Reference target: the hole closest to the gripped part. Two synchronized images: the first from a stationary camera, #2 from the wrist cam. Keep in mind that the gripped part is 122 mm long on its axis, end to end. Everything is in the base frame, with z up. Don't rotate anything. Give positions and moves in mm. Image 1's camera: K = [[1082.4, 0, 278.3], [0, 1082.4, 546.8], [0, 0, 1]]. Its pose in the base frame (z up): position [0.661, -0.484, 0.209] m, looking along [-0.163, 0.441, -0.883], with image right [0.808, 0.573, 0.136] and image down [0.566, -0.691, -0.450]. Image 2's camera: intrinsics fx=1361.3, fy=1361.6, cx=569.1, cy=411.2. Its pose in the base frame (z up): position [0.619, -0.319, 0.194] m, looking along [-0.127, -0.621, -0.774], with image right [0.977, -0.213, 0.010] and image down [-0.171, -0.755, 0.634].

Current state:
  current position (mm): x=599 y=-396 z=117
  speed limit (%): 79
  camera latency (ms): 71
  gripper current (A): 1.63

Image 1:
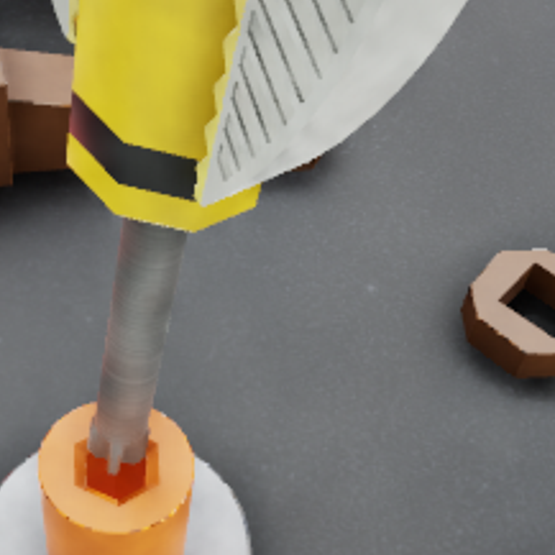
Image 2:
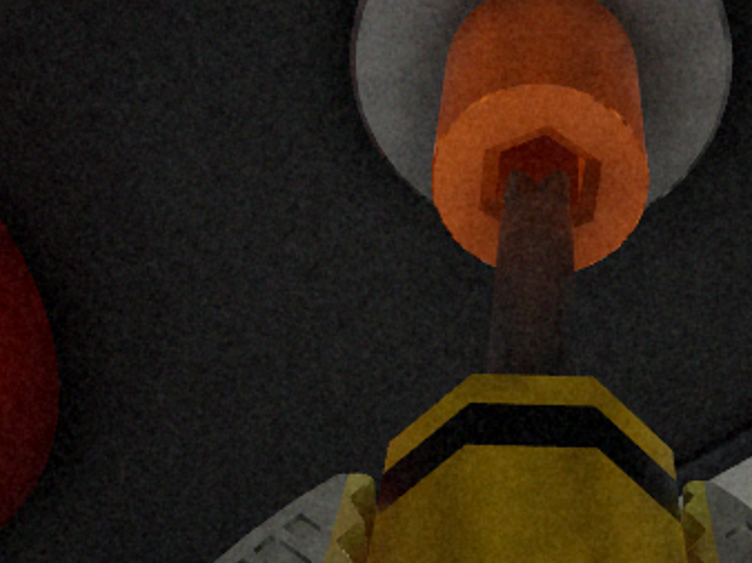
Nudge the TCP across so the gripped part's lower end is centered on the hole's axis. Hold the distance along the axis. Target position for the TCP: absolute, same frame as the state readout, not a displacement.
x=599 y=-396 z=117
